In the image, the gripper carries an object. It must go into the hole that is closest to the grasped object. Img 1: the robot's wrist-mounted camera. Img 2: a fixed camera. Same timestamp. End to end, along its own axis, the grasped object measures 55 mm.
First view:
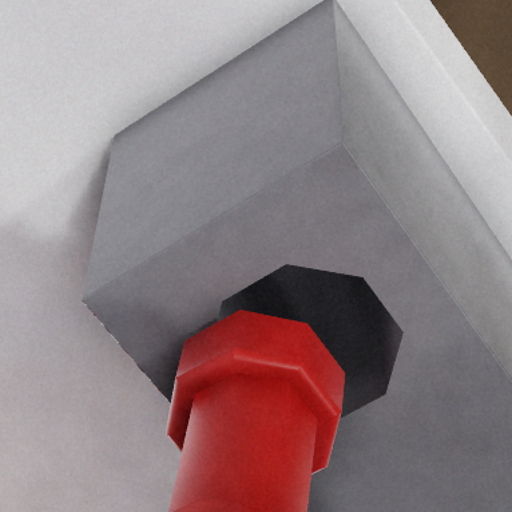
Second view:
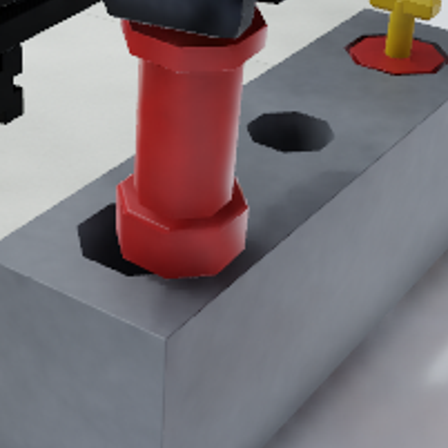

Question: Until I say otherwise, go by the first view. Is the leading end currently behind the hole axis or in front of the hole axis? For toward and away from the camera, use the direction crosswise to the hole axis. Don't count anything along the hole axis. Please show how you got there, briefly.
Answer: The first view: leading end at (259, 379), hole at (305, 348)
The second view: leading end at (179, 242), hole at (146, 236)
Let g be the gap along the axis, d the offset away from the first view's camera, and s the offset to the right in the first view
s ≈ -5.4 mm
In the first view it looks 3.5 mm out along the axis: 0.54 g + 0.84 d + 0.02 s = 3.5
In the second view it looks -0.9 mm out along the axis: 0.84 g + 0.2 d + 0.51 s = -0.9
Solving: g = 1.4 mm, d = 3.4 mm
Answer: behind
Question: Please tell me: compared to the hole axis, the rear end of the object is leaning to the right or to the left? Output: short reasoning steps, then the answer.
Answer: Leading end at (259, 379)
20 mm back along its center line: (242, 480)
If it were straight, that would be at (257, 483)
The difference has a component of 15.2 px to the left
At about 9.27 px/mm, that's 15.2 / 9.27 = 1.6 mm
Its rear end leans asin(1.6 / 20) = 5° that way, so its leading end points to the right
Answer: left
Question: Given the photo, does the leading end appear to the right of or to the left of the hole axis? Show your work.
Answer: Leading end at (259, 379), hole at (305, 348)
Gap along the axis ≈ 1.3 mm
Pushed straight in, it lands at (259, 373)
Its miss has a component of 45.4 px to the left
Scale that way ≈ 8.47 px/mm
Offset = 45.4 / 8.47 = 5.4 mm
Answer: left
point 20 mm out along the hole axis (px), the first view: (307, 450)
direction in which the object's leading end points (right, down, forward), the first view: [0.11, -0.55, 0.83]
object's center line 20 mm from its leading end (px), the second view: (186, 135)
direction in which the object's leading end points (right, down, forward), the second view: [-0.05, 0.82, 0.57]
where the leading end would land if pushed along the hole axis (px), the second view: (178, 250)
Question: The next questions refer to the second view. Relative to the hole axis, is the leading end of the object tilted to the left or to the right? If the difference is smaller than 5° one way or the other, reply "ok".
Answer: ok
